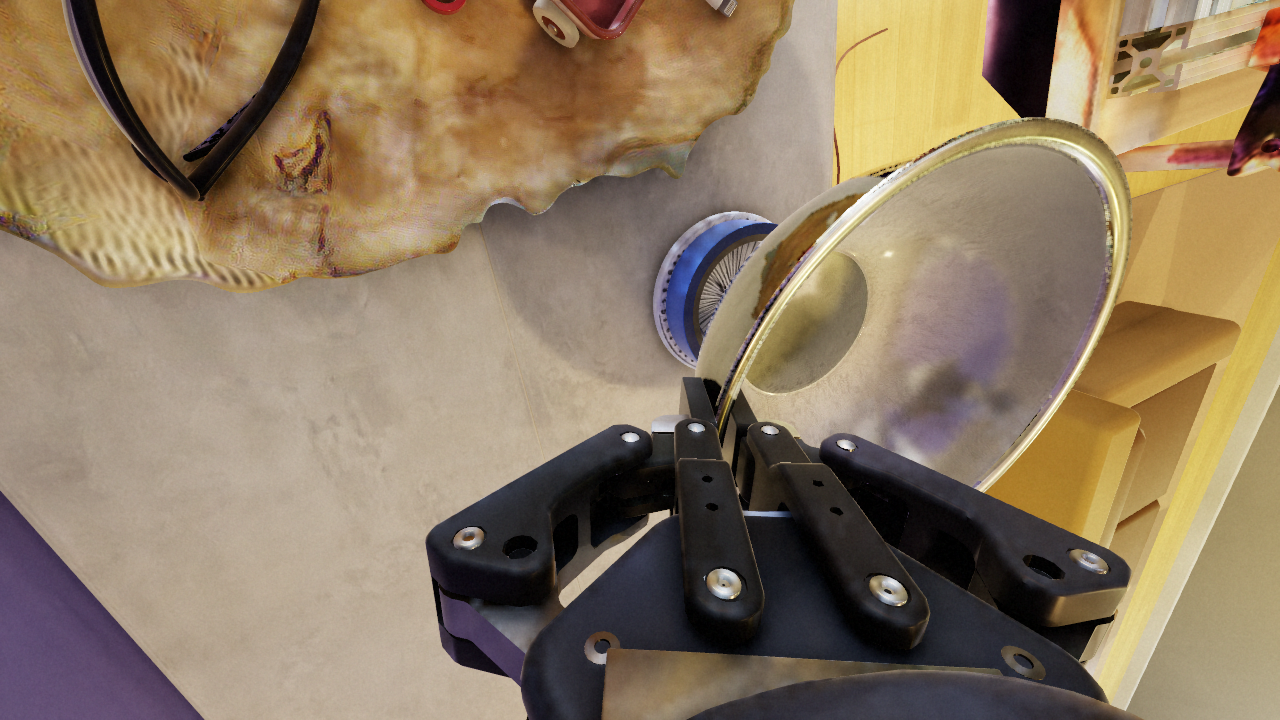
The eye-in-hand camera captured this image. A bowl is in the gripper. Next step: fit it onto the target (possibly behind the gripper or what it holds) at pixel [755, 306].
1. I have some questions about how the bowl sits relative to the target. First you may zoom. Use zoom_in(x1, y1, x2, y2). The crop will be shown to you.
zoom_in(560, 60, 1010, 510)
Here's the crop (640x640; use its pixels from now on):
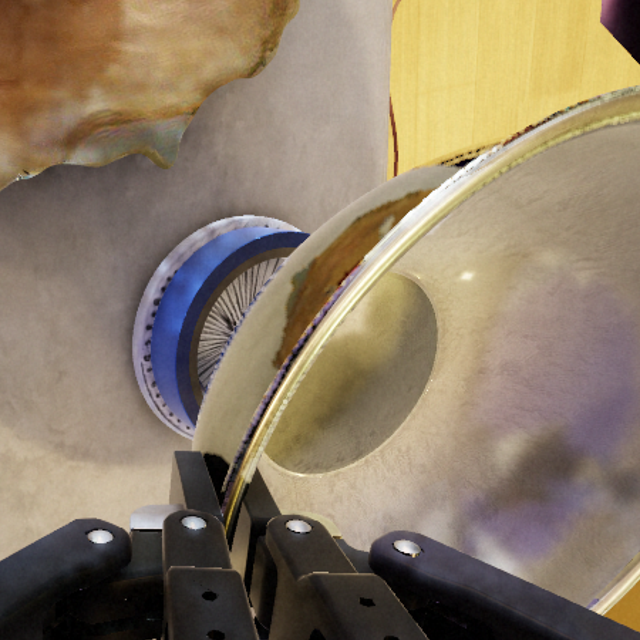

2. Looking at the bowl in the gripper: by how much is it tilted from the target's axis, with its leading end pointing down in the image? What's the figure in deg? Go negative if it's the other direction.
-7

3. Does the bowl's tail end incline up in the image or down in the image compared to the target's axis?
Down

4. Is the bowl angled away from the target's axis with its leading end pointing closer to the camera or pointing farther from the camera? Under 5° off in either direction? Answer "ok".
ok

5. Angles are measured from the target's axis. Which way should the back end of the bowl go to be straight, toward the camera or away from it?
Toward the camera, by 3°.

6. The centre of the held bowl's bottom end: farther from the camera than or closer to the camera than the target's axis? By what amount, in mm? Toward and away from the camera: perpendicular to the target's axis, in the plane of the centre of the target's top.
Farther, 5 mm
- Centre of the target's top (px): (277, 350)
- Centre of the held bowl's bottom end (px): (346, 378)
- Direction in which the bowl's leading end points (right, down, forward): [-0.36, -0.46, 0.81]
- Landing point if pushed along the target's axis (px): (285, 354)
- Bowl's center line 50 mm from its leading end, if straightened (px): (458, 424)
